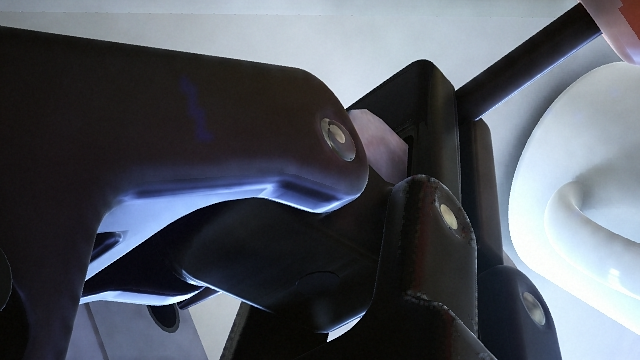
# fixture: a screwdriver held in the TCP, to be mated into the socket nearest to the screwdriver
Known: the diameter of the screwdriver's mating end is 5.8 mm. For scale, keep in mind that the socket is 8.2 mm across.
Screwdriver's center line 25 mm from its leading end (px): (278, 236)
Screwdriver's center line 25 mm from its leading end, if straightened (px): (291, 247)
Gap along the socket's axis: 2 mm
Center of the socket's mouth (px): (162, 307)
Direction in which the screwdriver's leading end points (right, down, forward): [-0.76, 0.55, 0.35]
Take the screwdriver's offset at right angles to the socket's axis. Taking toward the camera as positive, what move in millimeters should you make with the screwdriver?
4 mm
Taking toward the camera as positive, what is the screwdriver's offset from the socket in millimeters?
-4 mm
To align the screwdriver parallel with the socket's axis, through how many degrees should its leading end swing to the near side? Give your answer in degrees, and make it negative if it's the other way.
6
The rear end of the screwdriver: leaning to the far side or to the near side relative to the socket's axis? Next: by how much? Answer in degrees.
6° to the near side
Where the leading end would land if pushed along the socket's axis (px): (174, 309)
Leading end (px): (180, 305)
